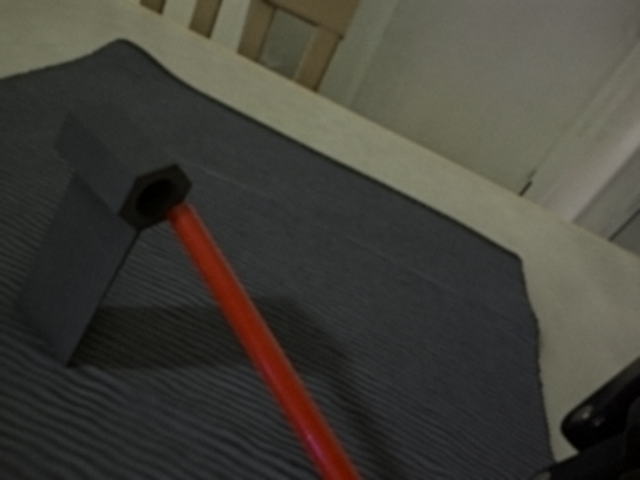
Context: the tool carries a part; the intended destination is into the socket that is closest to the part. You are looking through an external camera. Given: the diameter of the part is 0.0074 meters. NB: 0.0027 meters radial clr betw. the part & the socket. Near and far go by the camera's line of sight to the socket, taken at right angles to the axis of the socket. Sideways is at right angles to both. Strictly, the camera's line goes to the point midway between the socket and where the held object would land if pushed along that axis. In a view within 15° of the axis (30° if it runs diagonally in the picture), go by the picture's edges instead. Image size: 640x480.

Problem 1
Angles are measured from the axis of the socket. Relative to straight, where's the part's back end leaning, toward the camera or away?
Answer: It's leaning away from the camera.
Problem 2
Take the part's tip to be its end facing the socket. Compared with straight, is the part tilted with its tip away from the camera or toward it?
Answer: It's tilted with its tip toward the camera.
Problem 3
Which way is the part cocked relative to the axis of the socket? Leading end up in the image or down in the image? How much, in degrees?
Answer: 13° up
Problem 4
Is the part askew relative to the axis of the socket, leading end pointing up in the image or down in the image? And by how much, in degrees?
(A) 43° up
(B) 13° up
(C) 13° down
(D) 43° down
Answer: B
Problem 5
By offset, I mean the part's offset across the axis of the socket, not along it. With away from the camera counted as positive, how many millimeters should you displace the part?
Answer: -5.5 mm
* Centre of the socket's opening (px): (157, 198)
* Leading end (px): (178, 211)
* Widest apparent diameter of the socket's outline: 49 px
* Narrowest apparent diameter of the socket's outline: 30 px
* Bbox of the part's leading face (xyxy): [166, 203, 191, 219]
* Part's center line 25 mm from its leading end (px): (224, 285)
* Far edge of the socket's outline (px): (167, 208)
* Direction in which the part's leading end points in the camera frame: [-0.56, -0.80, 0.24]
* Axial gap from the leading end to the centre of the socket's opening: 3.8 mm
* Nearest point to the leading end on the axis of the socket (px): (165, 207)
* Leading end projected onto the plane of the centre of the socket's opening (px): (170, 203)
